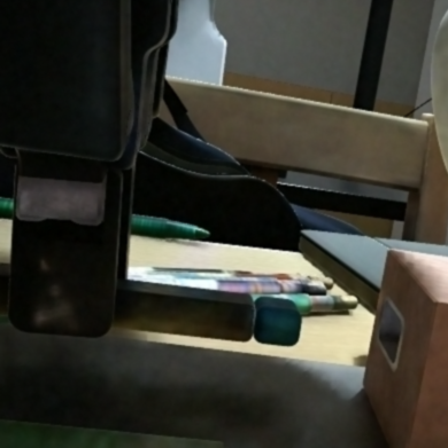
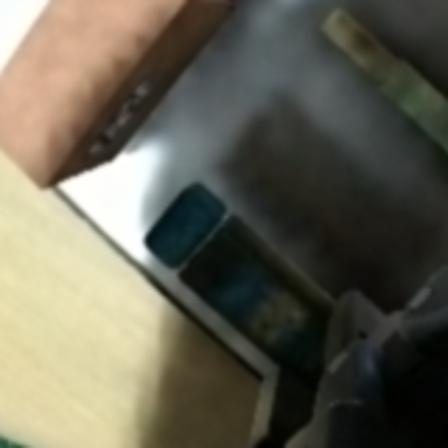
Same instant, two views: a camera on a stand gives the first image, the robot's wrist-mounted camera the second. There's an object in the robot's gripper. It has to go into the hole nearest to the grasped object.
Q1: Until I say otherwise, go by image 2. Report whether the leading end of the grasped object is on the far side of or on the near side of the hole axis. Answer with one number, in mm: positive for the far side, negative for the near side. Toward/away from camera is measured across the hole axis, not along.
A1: 8
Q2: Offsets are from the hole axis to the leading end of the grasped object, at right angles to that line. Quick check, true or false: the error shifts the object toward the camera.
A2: False
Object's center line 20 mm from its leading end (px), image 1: (216, 313)
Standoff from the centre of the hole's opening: 20 mm
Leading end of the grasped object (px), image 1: (297, 323)
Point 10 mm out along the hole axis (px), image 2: (155, 146)
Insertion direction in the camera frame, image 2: [-0.74, -0.67, -0.01]
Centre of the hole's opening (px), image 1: (389, 330)
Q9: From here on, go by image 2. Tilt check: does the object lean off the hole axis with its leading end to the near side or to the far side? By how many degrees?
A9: 1 degree to the near side
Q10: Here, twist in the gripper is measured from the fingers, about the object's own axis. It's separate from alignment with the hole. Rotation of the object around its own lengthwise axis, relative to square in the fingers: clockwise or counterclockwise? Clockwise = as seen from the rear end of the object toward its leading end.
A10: Counterclockwise
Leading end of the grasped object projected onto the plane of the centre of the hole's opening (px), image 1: (378, 333)
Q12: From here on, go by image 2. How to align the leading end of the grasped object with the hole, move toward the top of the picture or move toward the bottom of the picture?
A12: Up
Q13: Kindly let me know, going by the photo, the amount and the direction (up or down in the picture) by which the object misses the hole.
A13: Down, 9 mm
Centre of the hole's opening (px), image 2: (123, 115)
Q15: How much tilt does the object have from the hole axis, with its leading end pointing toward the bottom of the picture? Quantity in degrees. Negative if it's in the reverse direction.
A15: 0
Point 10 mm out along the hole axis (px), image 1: (348, 325)
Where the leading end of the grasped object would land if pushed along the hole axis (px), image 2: (102, 150)
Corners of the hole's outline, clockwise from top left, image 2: (142, 80), (159, 78), (106, 147), (86, 154)
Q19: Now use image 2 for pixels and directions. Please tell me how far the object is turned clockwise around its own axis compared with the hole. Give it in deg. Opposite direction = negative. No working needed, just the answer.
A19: -6
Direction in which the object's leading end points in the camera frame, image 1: [0.97, 0.14, 0.18]
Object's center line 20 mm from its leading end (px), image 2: (232, 269)
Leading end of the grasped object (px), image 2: (166, 209)
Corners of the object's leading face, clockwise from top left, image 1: (297, 299), (304, 313), (299, 348), (292, 332)
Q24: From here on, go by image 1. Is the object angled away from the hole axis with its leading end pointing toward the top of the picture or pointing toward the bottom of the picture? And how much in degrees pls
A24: 1 degree up
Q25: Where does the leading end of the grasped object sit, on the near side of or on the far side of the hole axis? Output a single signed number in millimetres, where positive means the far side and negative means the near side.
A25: 12
